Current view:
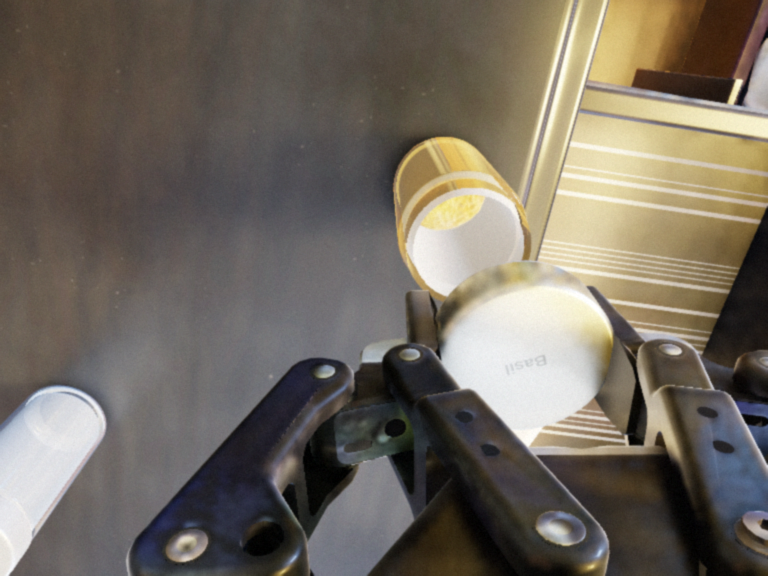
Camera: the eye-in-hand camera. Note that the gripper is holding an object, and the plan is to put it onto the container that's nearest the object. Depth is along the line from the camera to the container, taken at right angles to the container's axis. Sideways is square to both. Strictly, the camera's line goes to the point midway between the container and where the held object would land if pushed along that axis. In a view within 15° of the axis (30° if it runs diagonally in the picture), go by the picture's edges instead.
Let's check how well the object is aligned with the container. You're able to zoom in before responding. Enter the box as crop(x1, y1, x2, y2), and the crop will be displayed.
crop(300, 110, 670, 480)
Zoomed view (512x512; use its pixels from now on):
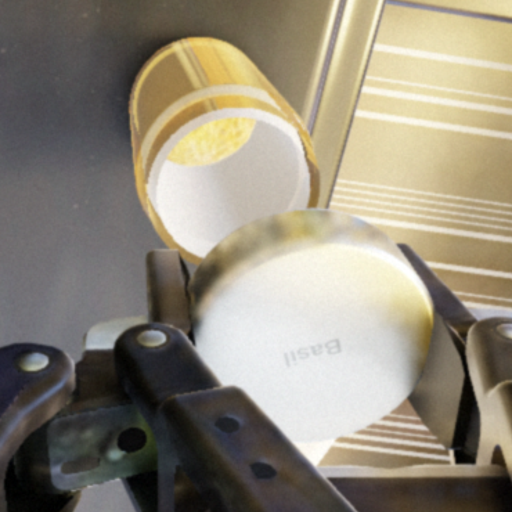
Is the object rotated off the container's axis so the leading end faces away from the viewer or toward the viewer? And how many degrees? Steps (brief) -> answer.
Leading end at (296, 311)
10 mm back along its center line: (308, 341)
If it were straight, that would be at (308, 337)
The difference has a component of 3.5 px away from the viewer
At about 4.71 px/mm, that's 3.5 / 4.71 = 0.7 mm
Its rear end leans asin(0.7 / 10) = 4° that way, so its leading end points toward the viewer
So: 4 degrees toward
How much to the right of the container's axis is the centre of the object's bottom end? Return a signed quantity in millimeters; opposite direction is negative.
+2.0
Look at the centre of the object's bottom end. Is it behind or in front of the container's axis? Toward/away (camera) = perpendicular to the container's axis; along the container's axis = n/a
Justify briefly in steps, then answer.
Leading end at (296, 311), container at (226, 176)
Gap along the axis ≈ 44.9 mm
Pushed straight on, it lands at (256, 223)
Its miss has a component of 54.6 px away from the viewer
Scale that way ≈ 3.82 px/mm
Offset = 54.6 / 3.82 = 14.3 mm
So: Behind
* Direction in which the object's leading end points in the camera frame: [-0.01, -0.48, 0.88]
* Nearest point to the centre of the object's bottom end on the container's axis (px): (259, 254)
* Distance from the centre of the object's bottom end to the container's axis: 14.5 mm
